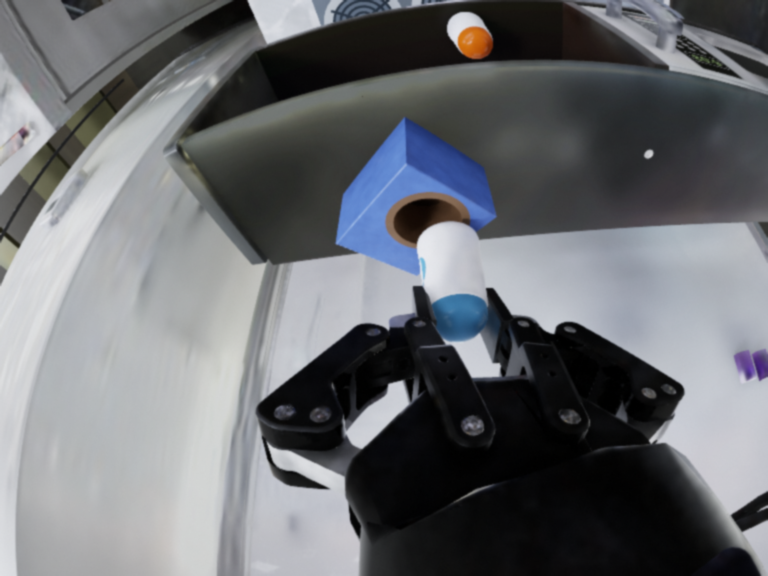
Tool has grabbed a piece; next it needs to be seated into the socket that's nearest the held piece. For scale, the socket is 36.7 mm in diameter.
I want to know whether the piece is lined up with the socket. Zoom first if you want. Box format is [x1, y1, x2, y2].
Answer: [320, 140, 570, 390]
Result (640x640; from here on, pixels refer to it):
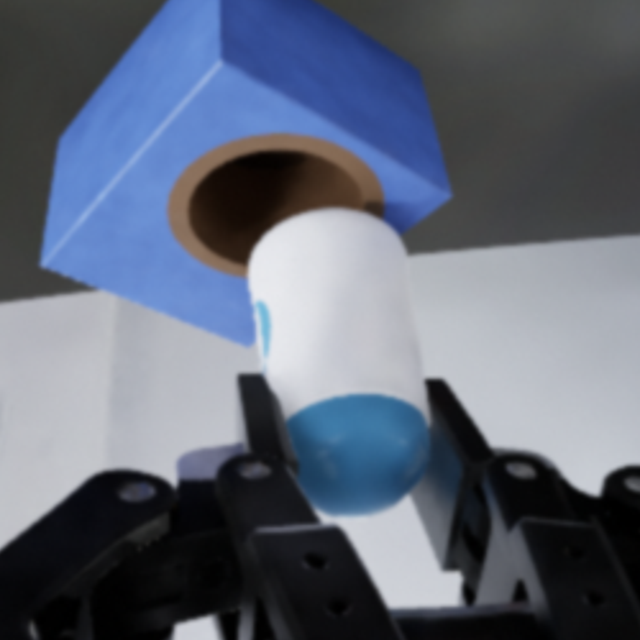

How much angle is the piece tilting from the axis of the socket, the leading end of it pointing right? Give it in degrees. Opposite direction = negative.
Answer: -2

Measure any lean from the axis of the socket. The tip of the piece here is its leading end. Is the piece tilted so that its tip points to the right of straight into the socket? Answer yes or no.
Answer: no

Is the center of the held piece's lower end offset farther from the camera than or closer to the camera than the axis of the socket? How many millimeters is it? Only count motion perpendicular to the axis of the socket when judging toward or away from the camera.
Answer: farther, 12.4 mm

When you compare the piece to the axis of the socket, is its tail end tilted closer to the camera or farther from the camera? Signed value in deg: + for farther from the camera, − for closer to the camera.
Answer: -6

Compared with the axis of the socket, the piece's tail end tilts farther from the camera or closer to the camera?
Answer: closer
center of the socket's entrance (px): [276, 213]
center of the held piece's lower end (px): [326, 260]
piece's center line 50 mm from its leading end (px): [354, 458]
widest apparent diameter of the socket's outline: 176 px
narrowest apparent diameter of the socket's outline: 118 px
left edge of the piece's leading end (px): [251, 268]
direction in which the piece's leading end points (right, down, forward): [0.02, -0.80, 0.61]
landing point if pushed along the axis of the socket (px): [325, 247]
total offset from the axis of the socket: 15.8 mm
